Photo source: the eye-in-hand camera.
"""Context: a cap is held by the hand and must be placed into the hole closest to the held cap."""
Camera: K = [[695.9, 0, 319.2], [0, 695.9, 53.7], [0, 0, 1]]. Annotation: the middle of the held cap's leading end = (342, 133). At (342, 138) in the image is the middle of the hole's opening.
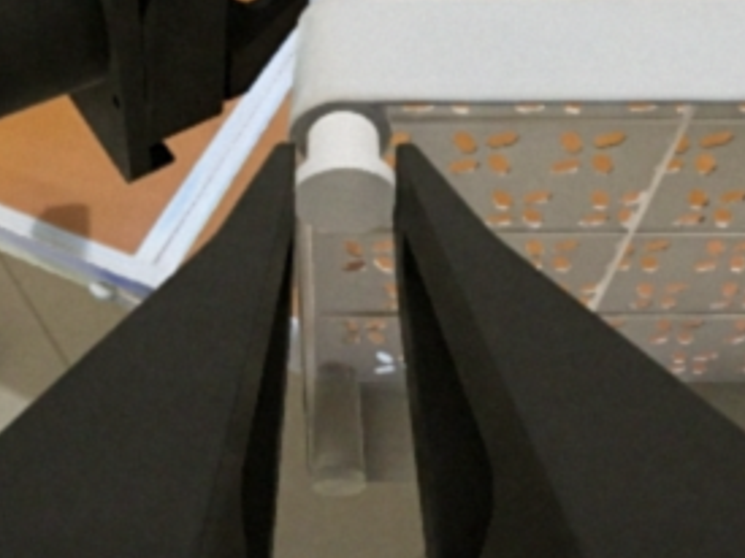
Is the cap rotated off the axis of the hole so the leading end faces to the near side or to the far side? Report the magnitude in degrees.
0.7 deg to the far side
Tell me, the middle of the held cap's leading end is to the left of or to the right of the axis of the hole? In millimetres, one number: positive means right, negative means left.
0.1
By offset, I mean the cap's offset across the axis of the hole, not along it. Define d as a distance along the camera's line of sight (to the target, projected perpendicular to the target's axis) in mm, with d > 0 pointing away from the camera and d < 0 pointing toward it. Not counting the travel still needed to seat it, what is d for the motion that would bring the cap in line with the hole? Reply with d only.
2.2
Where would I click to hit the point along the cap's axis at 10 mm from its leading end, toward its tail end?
(343, 175)
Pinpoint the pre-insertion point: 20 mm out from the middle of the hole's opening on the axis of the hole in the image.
(345, 228)
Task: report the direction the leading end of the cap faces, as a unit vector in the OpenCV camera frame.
[0.00, -0.65, 0.76]
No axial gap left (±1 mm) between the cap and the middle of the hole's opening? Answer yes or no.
yes
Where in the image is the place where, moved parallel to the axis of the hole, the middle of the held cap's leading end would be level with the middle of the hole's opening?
(342, 131)
